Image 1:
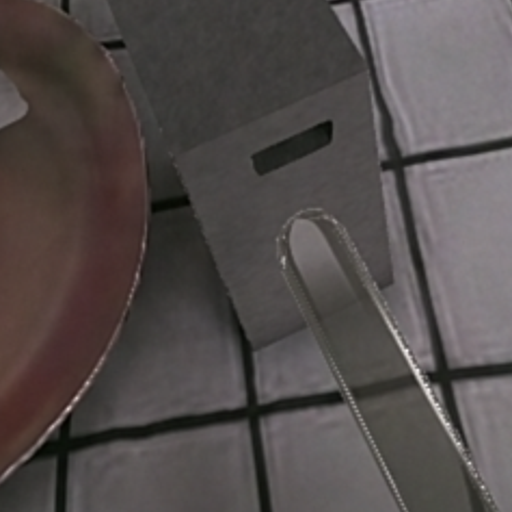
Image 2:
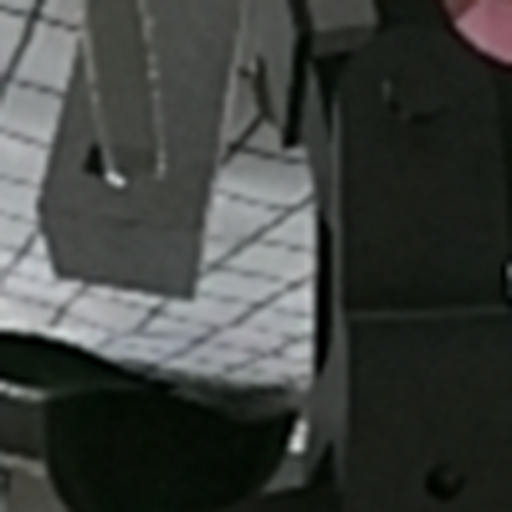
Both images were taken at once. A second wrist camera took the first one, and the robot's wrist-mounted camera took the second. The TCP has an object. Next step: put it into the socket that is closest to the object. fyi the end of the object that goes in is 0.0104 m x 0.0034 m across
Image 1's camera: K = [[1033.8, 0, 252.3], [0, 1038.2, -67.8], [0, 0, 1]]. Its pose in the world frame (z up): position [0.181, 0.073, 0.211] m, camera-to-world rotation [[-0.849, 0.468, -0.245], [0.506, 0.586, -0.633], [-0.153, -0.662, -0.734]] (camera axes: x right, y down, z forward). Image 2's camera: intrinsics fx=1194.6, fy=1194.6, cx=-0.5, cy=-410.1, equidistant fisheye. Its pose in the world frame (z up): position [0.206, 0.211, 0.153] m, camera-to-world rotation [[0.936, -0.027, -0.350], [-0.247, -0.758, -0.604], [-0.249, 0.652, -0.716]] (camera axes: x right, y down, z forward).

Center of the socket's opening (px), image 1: (293, 148)
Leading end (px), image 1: (297, 218)
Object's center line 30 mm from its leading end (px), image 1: (402, 418)
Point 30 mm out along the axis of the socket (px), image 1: (381, 318)
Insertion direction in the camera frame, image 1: [-0.38, -0.65, 0.66]
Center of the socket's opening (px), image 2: (121, 162)
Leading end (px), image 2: (137, 178)
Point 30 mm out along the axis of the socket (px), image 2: (116, 100)
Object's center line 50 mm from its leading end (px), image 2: (122, 64)
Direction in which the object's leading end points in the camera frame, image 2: [0.14, 0.74, 0.66]
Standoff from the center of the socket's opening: 15.4 mm
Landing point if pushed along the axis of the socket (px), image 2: (138, 206)
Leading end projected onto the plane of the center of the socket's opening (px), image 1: (255, 133)

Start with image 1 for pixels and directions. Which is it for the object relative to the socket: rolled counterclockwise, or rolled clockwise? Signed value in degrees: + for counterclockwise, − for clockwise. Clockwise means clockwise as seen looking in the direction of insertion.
19

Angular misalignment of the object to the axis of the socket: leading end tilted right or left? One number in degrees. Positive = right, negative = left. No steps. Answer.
-1

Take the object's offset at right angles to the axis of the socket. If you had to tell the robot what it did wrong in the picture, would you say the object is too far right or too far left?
I'd say it's too far left.

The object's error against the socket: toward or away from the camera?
Toward

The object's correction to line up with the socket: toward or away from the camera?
Away
